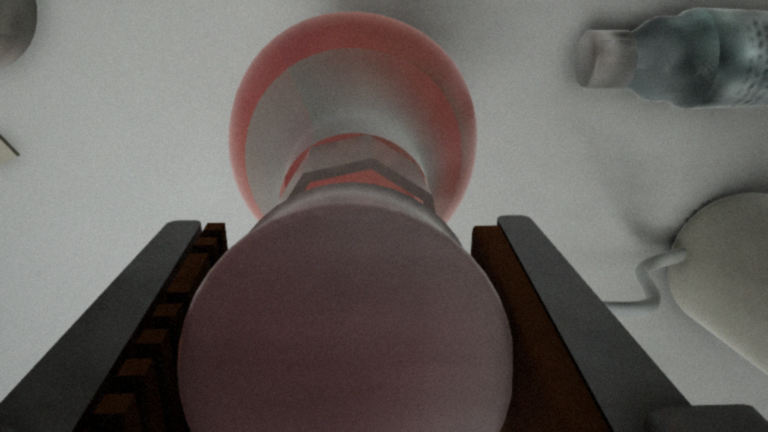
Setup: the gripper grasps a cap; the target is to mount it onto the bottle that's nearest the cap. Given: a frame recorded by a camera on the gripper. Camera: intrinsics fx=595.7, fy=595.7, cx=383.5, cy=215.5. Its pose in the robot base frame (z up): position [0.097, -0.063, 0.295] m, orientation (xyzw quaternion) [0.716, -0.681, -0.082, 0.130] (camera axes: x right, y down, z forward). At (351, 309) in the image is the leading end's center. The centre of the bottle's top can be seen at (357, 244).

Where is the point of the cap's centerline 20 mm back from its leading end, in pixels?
(348, 364)

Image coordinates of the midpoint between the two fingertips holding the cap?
(351, 277)

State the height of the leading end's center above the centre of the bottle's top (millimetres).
9.8 mm

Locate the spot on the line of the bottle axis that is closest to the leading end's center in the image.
(358, 272)

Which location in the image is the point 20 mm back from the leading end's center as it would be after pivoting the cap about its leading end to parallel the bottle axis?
(353, 407)

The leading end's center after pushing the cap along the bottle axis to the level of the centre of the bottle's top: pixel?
(351, 278)

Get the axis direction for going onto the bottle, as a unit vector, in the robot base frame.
[0.00, 0.00, -1.00]

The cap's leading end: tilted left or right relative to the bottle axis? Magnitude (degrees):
Right, 1°

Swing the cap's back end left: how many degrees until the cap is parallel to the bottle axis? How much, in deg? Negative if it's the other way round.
-1

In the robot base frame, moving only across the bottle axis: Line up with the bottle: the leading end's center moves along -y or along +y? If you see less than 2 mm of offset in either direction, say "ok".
ok

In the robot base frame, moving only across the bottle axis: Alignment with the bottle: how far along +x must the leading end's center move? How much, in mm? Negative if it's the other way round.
+5.1

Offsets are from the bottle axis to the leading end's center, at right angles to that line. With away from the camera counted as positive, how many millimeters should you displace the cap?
-5.0 mm

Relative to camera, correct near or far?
Near

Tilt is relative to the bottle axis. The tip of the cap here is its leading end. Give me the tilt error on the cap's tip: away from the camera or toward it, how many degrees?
Away from the camera, 12°

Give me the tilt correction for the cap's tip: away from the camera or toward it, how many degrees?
Toward the camera, 12°

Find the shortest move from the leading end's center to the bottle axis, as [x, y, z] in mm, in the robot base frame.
[5.1, -0.6, 0.0]
